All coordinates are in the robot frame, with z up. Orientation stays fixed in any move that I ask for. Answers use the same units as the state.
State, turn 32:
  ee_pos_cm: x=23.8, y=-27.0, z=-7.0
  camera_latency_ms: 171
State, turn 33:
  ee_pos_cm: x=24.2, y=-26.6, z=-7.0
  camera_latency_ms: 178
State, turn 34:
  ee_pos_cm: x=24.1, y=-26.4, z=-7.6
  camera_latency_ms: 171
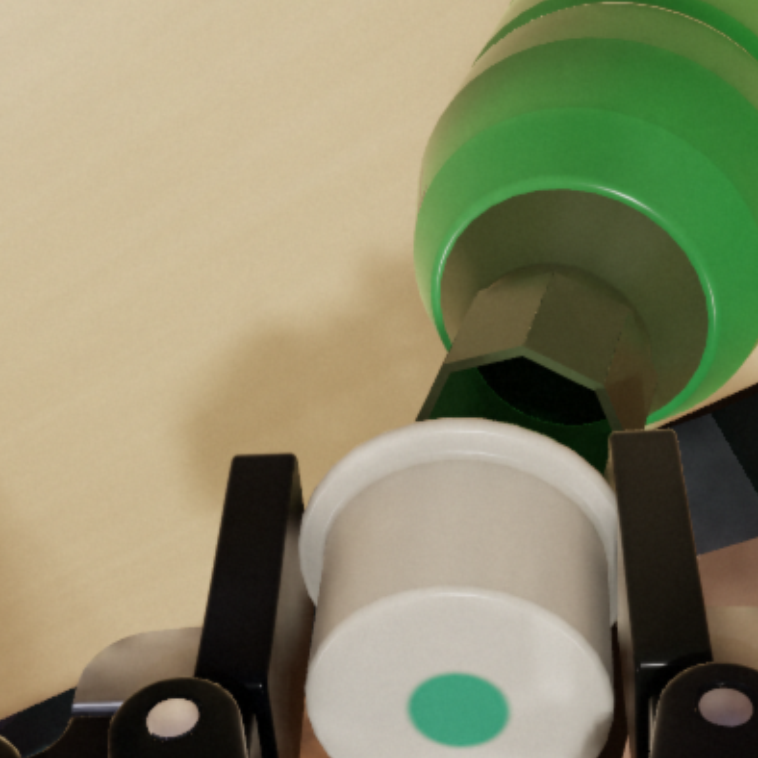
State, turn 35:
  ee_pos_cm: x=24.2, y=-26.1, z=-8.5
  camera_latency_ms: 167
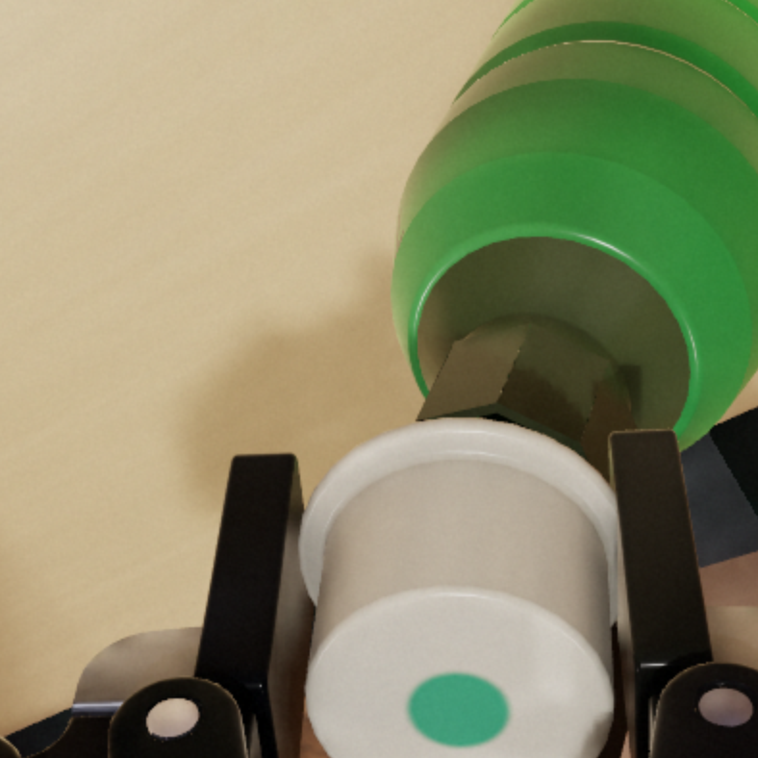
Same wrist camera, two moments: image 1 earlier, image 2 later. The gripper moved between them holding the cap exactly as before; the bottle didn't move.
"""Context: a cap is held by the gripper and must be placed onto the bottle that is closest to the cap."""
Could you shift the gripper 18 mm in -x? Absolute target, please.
x=22.4, y=-26.1, z=-8.5
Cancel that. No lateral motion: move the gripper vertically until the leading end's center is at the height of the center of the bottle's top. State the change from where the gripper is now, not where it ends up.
x=0.0, y=0.0, z=-3.1
